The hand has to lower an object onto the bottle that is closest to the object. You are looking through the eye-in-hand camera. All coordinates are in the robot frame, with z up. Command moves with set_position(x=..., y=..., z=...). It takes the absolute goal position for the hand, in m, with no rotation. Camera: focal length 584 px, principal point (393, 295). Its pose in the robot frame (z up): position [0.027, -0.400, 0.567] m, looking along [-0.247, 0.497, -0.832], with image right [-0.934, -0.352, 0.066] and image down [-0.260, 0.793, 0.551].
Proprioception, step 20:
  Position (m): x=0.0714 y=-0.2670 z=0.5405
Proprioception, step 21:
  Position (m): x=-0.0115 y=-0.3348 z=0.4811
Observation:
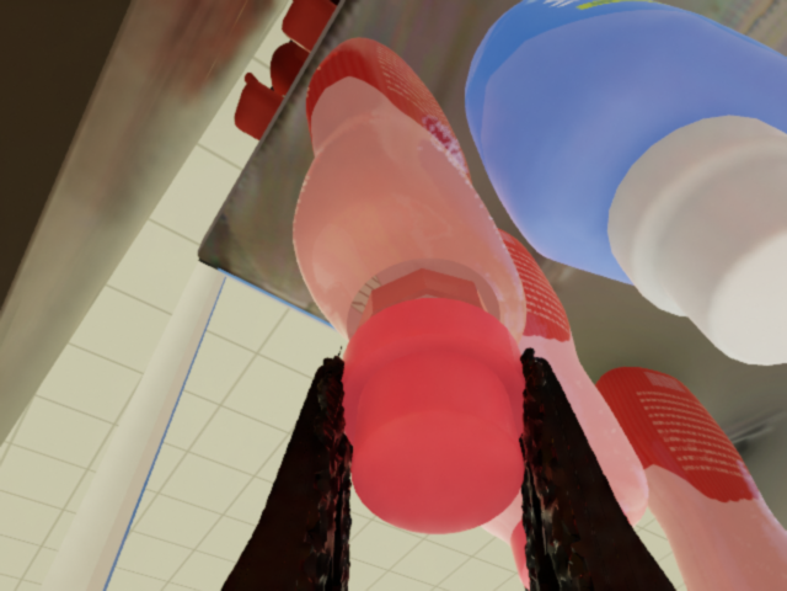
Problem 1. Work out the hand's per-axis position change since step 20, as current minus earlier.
x=-0.0829 y=-0.0678 z=-0.0594
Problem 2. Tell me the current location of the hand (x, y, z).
x=-0.0115 y=-0.3348 z=0.4811
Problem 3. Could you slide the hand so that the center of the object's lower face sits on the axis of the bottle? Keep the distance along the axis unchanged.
set_position(x=-0.0117, y=-0.3350, z=0.4811)
